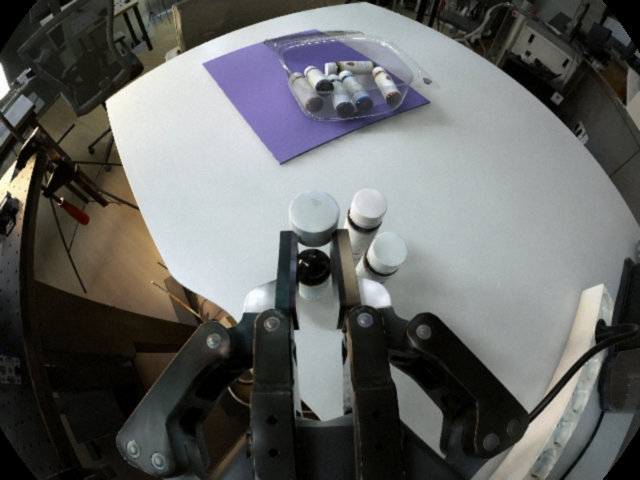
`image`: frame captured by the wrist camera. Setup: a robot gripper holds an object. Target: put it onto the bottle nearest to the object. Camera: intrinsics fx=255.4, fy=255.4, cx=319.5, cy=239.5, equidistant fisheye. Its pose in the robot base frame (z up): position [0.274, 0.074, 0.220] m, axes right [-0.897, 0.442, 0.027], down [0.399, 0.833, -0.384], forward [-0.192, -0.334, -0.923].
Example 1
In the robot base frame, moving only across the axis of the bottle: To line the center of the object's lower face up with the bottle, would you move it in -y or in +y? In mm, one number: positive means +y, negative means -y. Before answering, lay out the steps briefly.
Move right ≈ -0.6 mm, along [-0.90, 0.44, 0.00]
Move away from the camera ≈ -7.1 mm, along [-0.44, -0.90, 0.00]
y: -0.6 × 0.44 + -7.1 × -0.9 = 6.1 mm
Final answer: +6.1
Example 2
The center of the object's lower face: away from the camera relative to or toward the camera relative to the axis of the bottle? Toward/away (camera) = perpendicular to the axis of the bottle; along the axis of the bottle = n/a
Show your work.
Lower end at [313, 226], bottle at [312, 262]
Gap along the axis ≈ 31.5 mm
Pushed straight on, it lands at [313, 250]
Its miss has a component of 11.9 px away from the camera
Scale that way ≈ 1.68 px/mm
Offset = 11.9 / 1.68 = 7.1 mm
Final answer: away
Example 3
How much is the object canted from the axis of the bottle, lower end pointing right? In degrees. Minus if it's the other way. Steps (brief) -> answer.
Lower end at [313, 226]
10 mm back along its center line: [314, 214]
If it were straight, that would be at [313, 215]
The difference has a component of 0.1 px right
At about 2.39 px/mm, that's 0.1 / 2.39 = 0.0 mm
Its top leans asin(0.0 / 10) = 0° that way
Final answer: 0
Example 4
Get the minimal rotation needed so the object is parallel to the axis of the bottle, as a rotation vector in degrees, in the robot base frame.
[-3, 2, 0]
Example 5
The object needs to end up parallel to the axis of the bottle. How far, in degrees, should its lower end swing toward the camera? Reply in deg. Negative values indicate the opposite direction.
-3
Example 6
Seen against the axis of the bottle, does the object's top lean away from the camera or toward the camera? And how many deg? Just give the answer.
away, 3 degrees
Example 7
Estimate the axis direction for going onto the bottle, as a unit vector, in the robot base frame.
[0.00, 0.00, -1.00]
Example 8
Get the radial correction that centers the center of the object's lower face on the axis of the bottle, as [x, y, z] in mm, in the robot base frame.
[3.7, 6.1, 0.0]
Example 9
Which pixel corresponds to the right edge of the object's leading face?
[337, 226]
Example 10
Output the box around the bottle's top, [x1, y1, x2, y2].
[298, 248, 326, 276]
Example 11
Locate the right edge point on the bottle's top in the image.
[326, 262]
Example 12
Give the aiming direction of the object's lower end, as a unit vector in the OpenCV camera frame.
[-0.03, 0.44, 0.90]
